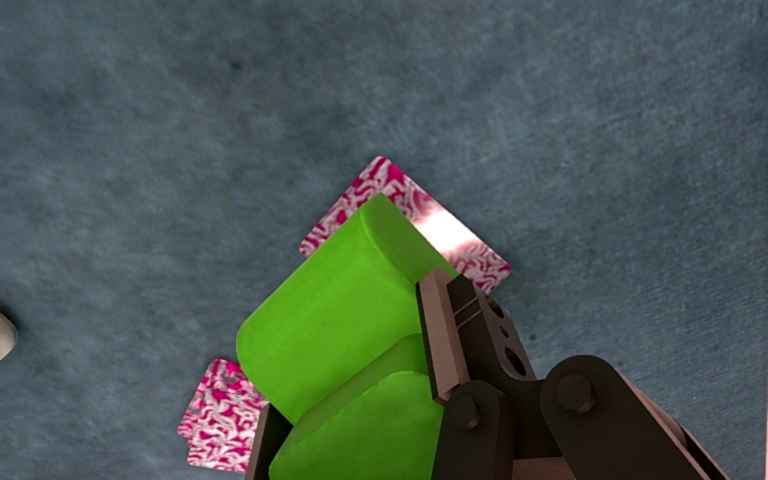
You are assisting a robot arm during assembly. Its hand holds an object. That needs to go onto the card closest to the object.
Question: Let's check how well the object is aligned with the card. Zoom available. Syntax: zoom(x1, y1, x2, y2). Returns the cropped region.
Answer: zoom(200, 50, 630, 480)
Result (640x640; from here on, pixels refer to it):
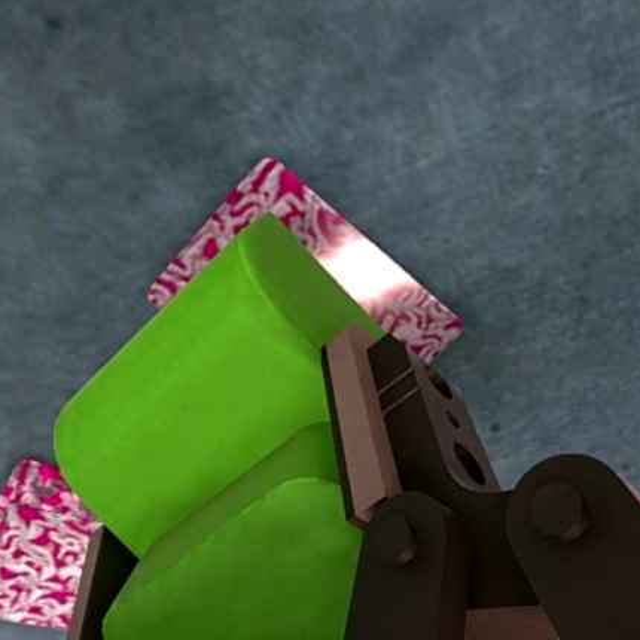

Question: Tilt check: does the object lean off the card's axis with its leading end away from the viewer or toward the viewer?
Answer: Away

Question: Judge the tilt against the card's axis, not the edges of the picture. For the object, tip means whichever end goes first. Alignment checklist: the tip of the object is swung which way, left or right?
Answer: right

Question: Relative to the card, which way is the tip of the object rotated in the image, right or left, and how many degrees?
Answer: Right, 17 degrees

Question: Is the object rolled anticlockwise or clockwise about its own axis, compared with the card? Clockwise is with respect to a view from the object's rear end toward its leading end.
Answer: Clockwise

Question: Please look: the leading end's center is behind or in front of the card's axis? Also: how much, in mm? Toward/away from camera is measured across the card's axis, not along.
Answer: In front, 7 mm

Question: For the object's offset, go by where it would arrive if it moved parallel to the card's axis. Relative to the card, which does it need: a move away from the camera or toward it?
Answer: away

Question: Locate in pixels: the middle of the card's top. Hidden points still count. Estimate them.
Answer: (311, 312)

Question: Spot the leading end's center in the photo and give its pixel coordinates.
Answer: (273, 388)

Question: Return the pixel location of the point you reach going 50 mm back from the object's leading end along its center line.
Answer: (201, 522)

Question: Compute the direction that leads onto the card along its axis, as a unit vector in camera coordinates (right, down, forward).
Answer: [-0.10, -0.41, 0.91]

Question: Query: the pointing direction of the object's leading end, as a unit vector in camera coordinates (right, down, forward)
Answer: [0.24, -0.29, 0.93]

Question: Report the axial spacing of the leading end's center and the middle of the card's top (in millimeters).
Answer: 46 mm

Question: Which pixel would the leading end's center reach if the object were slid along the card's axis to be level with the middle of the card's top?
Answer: (259, 305)
